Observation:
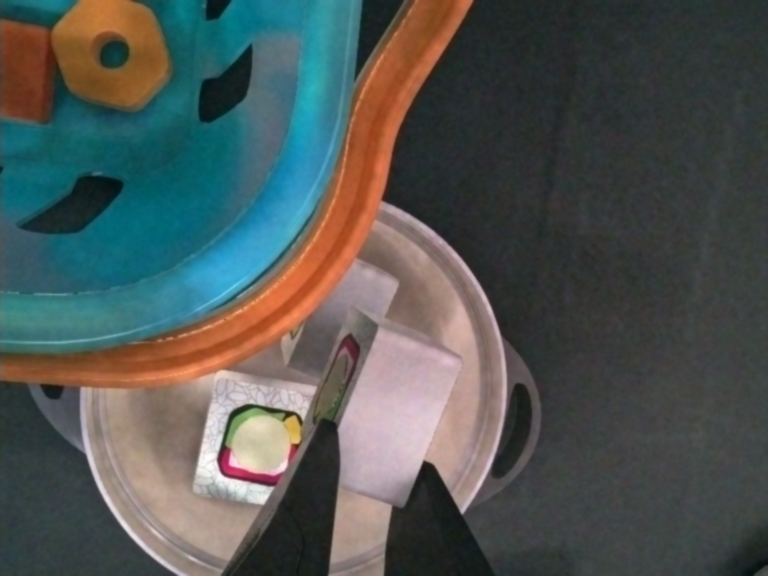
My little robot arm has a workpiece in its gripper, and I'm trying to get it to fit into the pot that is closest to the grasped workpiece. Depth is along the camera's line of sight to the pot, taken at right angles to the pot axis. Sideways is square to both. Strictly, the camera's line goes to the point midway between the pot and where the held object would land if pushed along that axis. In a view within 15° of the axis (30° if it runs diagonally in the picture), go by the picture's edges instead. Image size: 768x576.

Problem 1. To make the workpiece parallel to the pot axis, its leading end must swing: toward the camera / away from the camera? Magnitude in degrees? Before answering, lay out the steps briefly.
Leading end at (360, 381)
30 mm back along its center line: (385, 411)
If it were straight, that would be at (385, 412)
The difference has a component of 0.9 px toward the camera
At about 4.17 px/mm, that's 0.9 / 4.17 = 0.2 mm
Its rear end leans asin(0.2 / 30) = 0° that way
Final answer: 0 degrees
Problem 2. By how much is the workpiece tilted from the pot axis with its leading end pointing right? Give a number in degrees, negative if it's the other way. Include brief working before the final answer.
Leading end at (360, 381)
30 mm back along its center line: (385, 411)
If it were straight, that would be at (385, 412)
The difference has a component of 0.1 px right
At about 4.41 px/mm, that's 0.1 / 4.41 = 0.0 mm
Its rear end leans asin(0.0 / 30) = 0° that way
Final answer: 0
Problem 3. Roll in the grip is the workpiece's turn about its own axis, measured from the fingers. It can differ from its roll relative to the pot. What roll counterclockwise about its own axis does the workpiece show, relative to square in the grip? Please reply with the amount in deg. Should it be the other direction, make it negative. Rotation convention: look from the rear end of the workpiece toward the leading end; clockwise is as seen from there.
4
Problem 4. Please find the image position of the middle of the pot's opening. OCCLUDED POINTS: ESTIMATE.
(307, 400)
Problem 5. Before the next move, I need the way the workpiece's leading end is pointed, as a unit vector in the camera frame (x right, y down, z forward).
[-0.21, -0.10, 0.97]
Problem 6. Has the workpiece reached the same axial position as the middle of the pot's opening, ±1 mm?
No
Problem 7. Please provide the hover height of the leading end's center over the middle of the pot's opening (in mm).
3.8 mm
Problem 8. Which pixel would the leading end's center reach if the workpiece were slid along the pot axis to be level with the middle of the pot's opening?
(358, 378)
